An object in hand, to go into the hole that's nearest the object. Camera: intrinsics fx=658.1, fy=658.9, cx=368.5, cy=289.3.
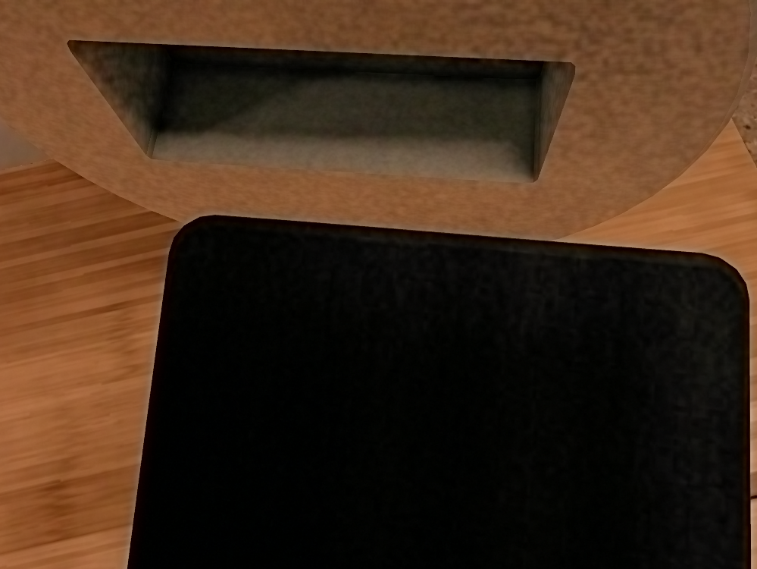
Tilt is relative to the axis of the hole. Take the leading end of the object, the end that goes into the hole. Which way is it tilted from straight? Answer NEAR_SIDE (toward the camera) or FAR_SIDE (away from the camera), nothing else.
NEAR_SIDE
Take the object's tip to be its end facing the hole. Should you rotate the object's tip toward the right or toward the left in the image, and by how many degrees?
Toward the right, 1.5°
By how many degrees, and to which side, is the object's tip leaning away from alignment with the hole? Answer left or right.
1.5 degrees, left
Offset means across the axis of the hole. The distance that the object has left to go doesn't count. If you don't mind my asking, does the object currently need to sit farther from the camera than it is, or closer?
farther
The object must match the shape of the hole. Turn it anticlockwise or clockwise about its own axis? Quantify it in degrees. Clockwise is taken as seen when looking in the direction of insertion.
Anticlockwise, 1.0°
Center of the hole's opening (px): (325, 119)
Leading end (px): (443, 252)
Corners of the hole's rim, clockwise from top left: (61, 39), (579, 62), (536, 183), (149, 159)
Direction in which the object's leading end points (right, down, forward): [0.08, -0.98, 0.16]
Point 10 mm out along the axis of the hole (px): (316, 184)
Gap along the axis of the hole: 1.91 cm
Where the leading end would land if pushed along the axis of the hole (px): (453, 119)
